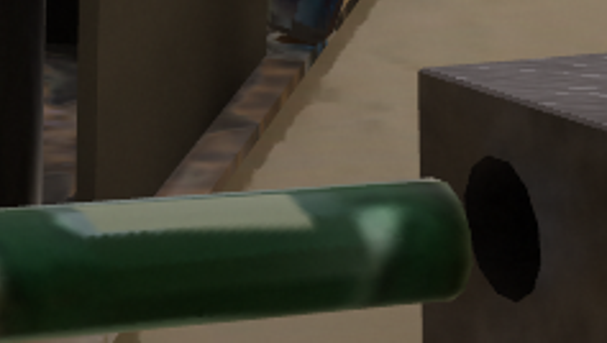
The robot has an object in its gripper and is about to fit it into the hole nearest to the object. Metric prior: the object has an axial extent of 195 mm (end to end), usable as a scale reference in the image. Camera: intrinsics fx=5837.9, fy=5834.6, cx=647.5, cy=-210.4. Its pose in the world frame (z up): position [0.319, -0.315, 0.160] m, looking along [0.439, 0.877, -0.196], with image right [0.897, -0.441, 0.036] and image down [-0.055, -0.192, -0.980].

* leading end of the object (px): (443, 238)
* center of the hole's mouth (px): (502, 228)
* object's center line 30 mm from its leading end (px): (74, 270)
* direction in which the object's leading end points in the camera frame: [0.88, -0.04, 0.47]
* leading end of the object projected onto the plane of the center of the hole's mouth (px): (514, 231)
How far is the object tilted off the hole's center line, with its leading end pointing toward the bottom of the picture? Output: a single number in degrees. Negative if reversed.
1
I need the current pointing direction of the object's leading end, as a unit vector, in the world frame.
[1.00, 0.03, -0.02]
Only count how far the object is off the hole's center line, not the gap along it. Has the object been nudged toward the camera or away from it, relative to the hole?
Toward it
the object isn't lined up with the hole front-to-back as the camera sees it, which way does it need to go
back, away from the camera
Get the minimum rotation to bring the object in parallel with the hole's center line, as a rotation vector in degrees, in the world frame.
[0, -1, -2]
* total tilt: 2°
